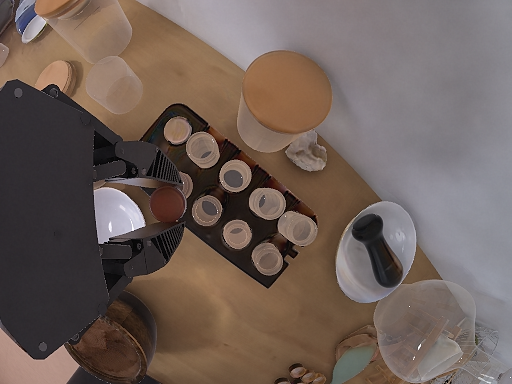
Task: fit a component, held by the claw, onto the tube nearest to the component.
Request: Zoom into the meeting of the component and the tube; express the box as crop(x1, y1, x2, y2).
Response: crop(110, 150, 220, 260)
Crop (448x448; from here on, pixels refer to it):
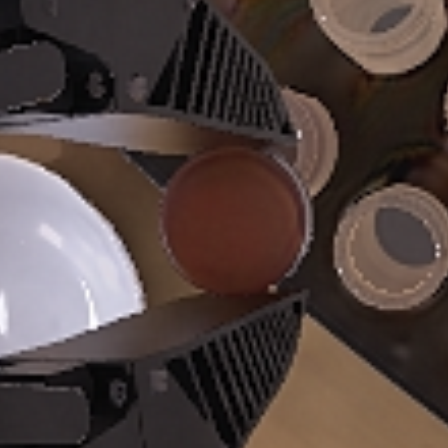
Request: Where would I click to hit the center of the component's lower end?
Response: (241, 218)
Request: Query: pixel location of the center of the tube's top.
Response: (251, 144)
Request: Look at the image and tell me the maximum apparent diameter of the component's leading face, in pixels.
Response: 149
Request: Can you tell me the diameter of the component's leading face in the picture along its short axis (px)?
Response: 143
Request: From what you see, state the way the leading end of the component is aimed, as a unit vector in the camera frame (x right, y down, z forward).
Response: [-0.24, 0.00, 0.97]
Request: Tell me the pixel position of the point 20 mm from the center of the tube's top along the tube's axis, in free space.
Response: (228, 143)
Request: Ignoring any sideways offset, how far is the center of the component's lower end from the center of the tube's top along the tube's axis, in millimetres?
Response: Hard to tell from nearly end-on: probably 12 to 34 mm. A look from the side would help.
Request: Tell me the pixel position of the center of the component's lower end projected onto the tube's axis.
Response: (235, 143)
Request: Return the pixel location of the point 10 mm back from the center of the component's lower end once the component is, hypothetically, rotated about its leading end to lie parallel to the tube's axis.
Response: (228, 221)
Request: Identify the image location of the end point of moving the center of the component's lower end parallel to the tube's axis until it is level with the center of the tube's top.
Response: (257, 214)
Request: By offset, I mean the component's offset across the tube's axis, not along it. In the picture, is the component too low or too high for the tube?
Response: It's too low in the picture.
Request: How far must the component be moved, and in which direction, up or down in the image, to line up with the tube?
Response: 15.4 mm up
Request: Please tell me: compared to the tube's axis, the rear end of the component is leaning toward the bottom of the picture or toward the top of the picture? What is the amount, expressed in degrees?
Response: 1° up
